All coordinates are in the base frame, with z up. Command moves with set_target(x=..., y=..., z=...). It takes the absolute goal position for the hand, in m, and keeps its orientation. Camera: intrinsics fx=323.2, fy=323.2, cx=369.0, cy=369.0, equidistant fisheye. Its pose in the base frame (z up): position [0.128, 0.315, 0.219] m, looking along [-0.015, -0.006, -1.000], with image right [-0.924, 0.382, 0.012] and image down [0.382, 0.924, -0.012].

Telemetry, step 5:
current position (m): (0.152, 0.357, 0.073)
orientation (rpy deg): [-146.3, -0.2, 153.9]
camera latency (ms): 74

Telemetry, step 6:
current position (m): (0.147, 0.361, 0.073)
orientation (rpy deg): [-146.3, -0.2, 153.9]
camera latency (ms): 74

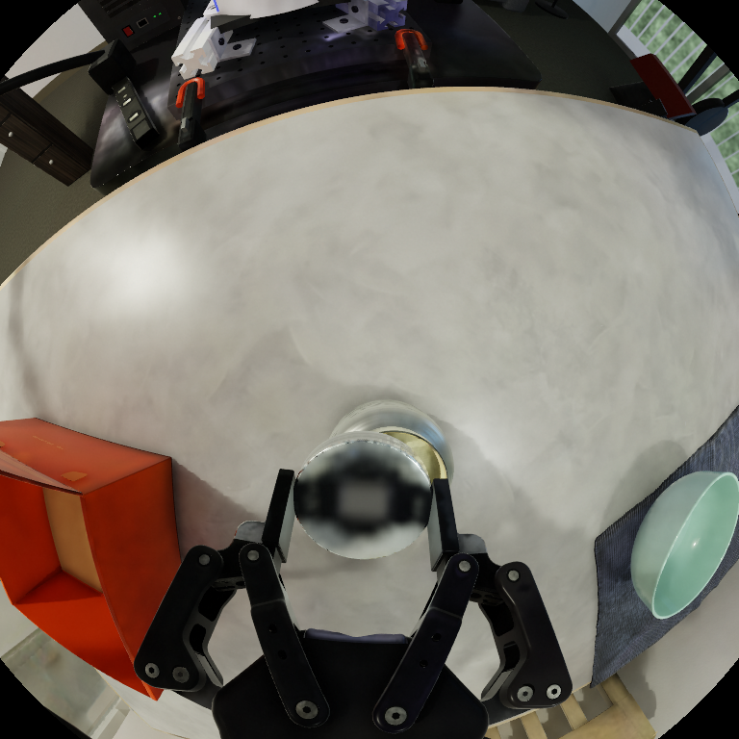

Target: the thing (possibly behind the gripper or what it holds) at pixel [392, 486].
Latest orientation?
[-146.3, -0.2, 153.9]
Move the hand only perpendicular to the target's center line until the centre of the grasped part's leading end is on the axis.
set_target(x=0.134, y=0.367, z=0.073)
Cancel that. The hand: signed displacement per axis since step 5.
(-0.005, 0.004, 0.000)
